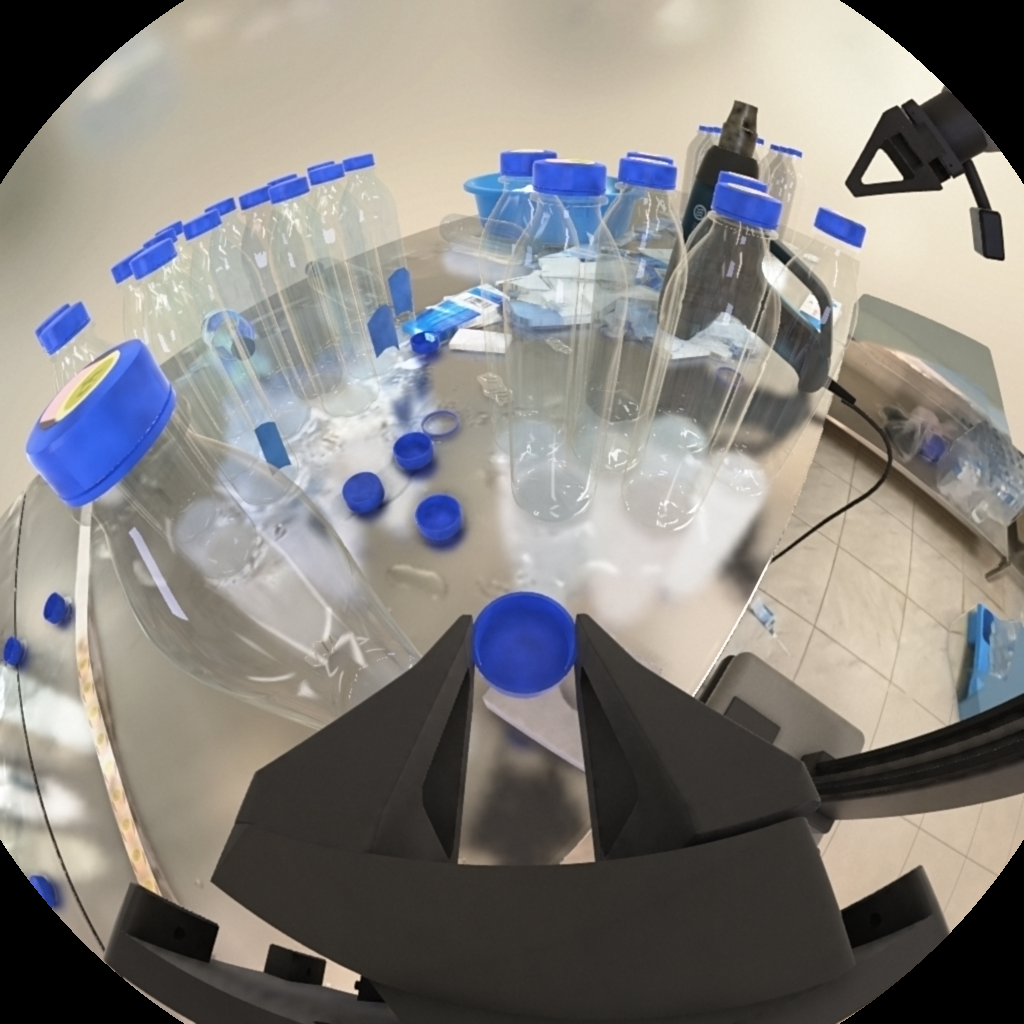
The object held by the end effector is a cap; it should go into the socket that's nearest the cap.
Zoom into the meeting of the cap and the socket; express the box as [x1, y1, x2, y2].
[390, 470, 740, 820]
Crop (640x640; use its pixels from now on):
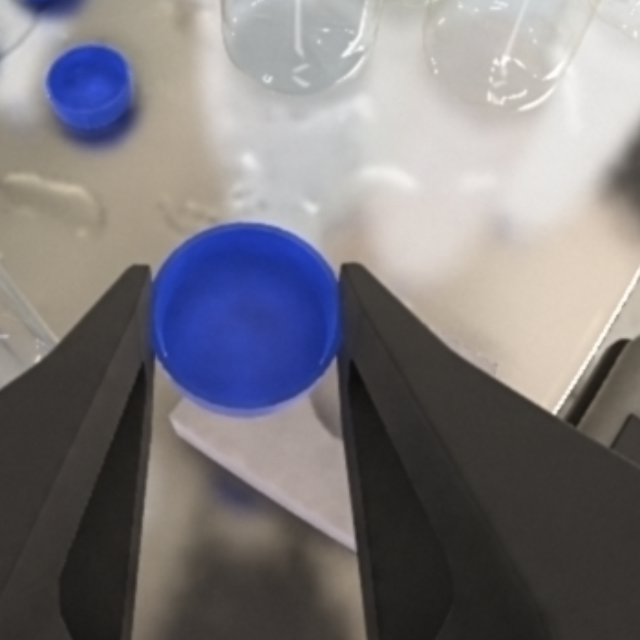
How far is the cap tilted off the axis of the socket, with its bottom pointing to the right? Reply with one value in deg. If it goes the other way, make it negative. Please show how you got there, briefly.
Bottom at [244, 331]
10 mm back along its center line: [245, 314]
If it were straight, that would be at [244, 312]
The difference has a component of 1.2 px to the right
At about 6.7 px/mm, that's 1.2 / 6.7 = 0.2 mm
Its top leans asin(0.2 / 10) = 1° that way, so its bottom points to the left
Answer: -1
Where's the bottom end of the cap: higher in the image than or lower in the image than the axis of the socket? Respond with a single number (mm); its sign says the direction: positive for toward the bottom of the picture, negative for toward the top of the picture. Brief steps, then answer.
Bottom at [244, 331], socket at [372, 387]
Gap along the axis ≈ 72.0 mm
Pushed straight in, it lands at [245, 415]
Its miss has a component of 23.7 px toward the bottom of the picture
Scale that way ≈ 3.81 px/mm
Offset = 23.7 / 3.81 = 6.2 mm
Answer: 6.2
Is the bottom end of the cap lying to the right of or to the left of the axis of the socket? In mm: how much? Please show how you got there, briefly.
Bottom at [244, 331], socket at [372, 387]
Gap along the axis ≈ 72.0 mm
Pushed straight in, it lands at [245, 415]
Its miss has a component of 128.1 px to the left
Scale that way ≈ 4.0 px/mm
Offset = 128.1 / 4.0 = 32.0 mm
Answer: left, 32.0 mm
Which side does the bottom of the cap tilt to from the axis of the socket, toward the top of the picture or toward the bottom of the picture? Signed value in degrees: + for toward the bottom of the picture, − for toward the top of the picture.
-2
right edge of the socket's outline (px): [433, 383]
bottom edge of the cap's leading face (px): [245, 419]
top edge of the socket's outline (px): [367, 328]
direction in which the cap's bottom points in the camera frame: [0.01, 0.57, 0.82]
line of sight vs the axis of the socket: 16°
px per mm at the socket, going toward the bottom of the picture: 3.8
